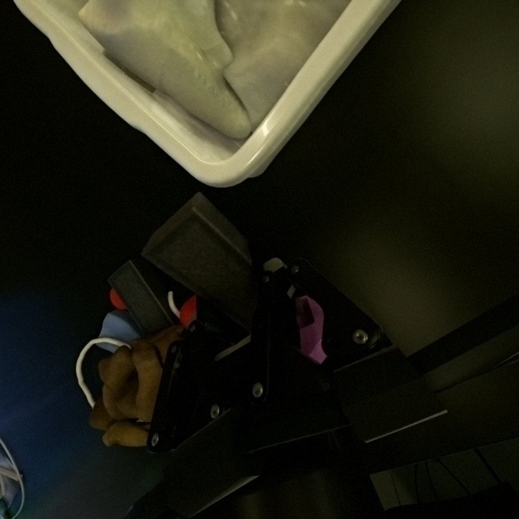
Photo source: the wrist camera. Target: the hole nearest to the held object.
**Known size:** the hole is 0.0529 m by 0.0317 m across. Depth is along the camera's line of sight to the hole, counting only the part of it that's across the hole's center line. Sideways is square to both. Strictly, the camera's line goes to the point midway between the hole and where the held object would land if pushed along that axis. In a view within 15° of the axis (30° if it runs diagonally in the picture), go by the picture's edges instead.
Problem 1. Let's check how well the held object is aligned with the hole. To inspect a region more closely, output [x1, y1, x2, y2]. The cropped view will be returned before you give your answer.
[130, 170, 360, 400]
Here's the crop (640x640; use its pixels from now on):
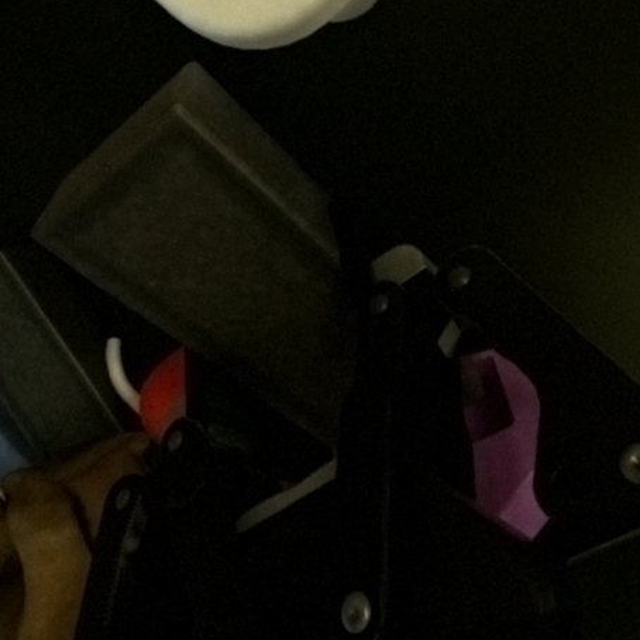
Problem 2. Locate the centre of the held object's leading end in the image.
x=415, y=401
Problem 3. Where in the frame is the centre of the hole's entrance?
x=434, y=420
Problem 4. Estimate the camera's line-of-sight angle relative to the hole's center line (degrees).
47 degrees
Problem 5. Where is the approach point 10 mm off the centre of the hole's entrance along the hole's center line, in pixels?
x=418, y=403
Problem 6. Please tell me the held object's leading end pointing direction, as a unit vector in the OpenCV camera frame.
[0.62, 0.61, 0.49]
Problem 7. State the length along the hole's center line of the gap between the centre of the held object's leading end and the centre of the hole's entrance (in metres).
0.009 m
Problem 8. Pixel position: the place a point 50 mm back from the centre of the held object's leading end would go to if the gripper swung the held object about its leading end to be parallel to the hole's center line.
x=327, y=305
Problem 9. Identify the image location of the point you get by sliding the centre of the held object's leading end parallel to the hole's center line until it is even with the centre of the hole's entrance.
x=429, y=416
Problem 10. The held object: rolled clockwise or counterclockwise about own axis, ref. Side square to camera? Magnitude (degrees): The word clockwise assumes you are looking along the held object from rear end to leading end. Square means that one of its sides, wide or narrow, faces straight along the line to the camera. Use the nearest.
Clockwise, 28 degrees
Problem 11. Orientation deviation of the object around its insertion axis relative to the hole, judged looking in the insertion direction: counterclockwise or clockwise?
counterclockwise
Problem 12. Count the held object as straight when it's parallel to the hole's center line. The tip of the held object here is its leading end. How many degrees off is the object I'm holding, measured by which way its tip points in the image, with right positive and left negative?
5°
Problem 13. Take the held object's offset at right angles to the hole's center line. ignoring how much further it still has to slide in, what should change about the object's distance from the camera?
make it closer
